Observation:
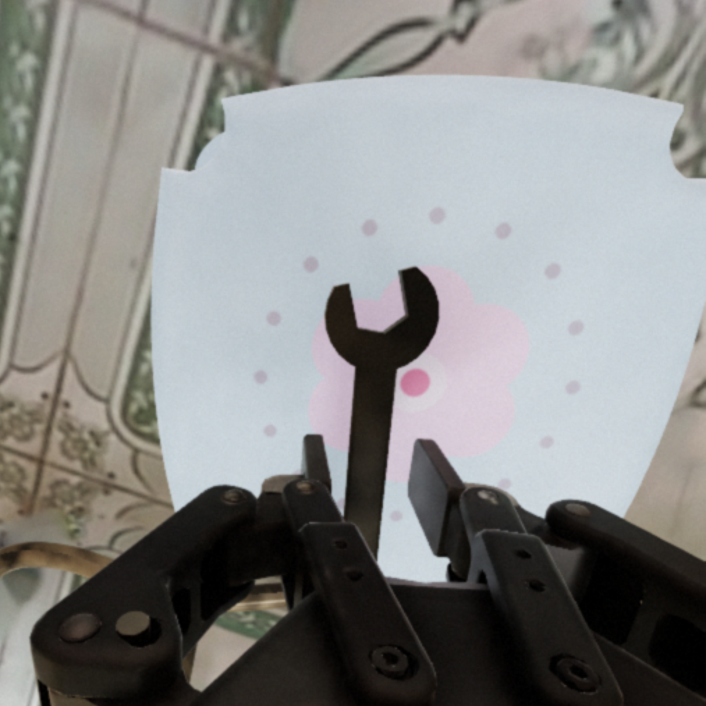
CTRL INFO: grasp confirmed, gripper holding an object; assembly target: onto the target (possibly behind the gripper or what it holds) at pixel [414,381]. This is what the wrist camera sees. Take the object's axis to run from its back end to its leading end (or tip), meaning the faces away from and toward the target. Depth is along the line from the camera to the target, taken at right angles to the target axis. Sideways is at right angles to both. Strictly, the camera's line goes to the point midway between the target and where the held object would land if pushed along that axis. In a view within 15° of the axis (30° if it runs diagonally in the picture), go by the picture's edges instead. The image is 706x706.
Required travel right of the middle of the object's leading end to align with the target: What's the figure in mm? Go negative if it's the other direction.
31.3
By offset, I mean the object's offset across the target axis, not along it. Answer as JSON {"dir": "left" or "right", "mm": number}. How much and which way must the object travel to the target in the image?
{"dir": "right", "mm": 31.3}
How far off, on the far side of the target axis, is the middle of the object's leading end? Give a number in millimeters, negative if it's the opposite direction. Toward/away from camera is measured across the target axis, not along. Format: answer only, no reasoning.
9.6
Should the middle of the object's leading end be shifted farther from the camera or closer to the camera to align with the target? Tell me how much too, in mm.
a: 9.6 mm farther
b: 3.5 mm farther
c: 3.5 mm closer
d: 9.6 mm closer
d
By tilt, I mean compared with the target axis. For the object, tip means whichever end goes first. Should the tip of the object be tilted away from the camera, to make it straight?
No
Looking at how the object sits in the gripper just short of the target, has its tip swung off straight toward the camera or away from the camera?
Its tip has swung 3° away from the camera.
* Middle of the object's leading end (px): x=366, y=478
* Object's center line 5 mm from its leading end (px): x=369, y=484
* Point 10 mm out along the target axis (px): x=421, y=389
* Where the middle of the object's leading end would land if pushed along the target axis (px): x=353, y=436
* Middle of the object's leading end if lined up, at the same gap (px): x=441, y=414
